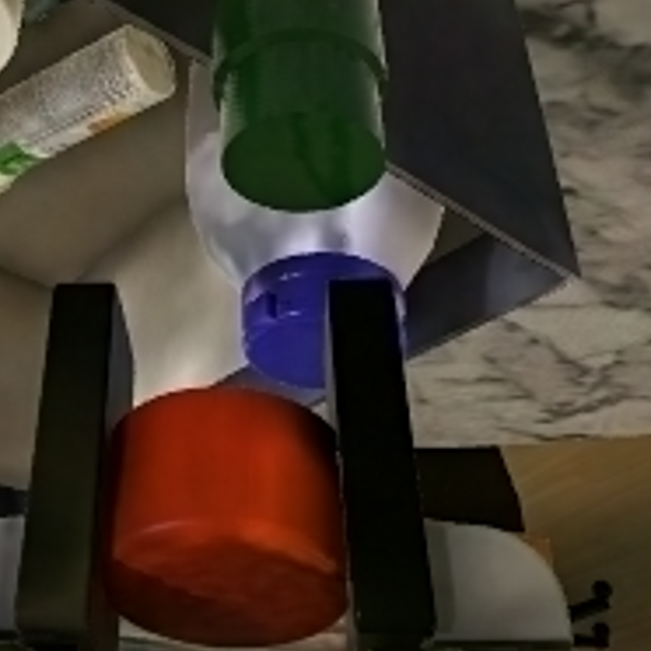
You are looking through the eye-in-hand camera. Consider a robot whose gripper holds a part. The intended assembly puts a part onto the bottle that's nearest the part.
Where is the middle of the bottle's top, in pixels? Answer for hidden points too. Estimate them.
[302, 165]
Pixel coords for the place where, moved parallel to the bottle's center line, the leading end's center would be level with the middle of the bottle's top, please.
[228, 141]
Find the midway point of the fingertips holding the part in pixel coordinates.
[225, 321]
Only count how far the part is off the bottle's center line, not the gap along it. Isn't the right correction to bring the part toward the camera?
No
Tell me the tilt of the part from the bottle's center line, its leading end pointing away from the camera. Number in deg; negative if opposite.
8
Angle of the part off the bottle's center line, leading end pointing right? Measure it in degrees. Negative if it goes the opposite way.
0
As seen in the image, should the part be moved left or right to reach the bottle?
Right
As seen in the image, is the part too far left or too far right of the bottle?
Too far left
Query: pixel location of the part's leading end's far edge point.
[229, 516]
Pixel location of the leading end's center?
[225, 455]
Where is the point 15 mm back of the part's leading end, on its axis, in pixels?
[223, 593]
